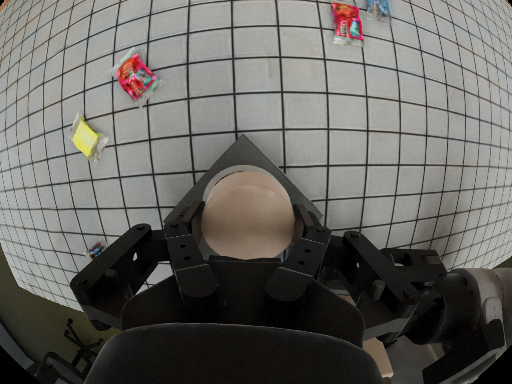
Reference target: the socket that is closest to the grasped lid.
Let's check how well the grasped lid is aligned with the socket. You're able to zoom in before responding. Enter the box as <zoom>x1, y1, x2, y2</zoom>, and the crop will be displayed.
<zoom>190, 120, 340, 270</zoom>
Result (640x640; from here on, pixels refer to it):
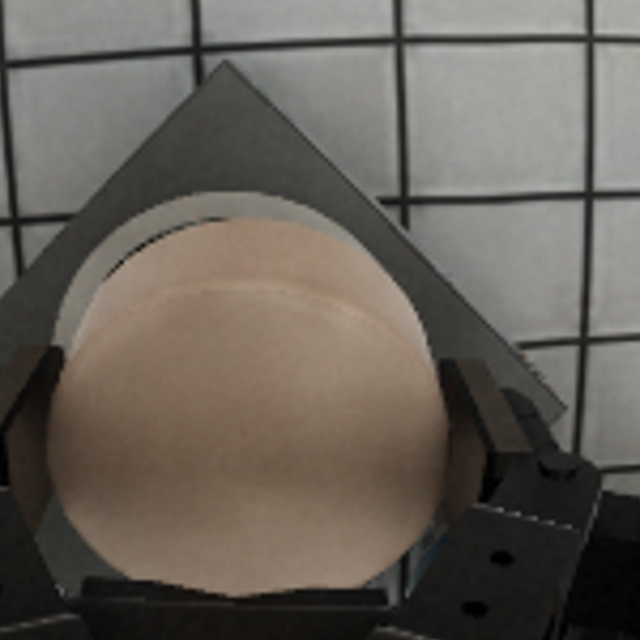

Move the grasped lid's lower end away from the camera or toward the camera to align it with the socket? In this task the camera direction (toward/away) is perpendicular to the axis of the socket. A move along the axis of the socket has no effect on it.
Away

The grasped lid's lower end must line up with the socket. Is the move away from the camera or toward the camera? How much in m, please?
0.0091 m away

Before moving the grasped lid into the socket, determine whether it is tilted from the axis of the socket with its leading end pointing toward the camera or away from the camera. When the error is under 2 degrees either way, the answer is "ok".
Toward

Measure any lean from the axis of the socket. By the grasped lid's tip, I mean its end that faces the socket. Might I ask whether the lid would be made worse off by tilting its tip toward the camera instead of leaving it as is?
Yes
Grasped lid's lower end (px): (251, 385)
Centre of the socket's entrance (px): (231, 373)
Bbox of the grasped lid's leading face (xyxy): [73, 217, 429, 524]
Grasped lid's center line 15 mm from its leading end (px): (248, 433)
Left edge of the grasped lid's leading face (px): (73, 370)
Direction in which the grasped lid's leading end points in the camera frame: [0.00, -0.45, 0.89]

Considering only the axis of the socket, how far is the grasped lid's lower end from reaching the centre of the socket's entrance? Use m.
Can't tell exactly at this size: roughly 0.0130 to 0.0340 m. A closer look would settle it.
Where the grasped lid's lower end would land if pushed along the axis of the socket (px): (253, 333)
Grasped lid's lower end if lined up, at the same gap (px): (224, 430)
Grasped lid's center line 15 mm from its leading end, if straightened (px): (249, 418)
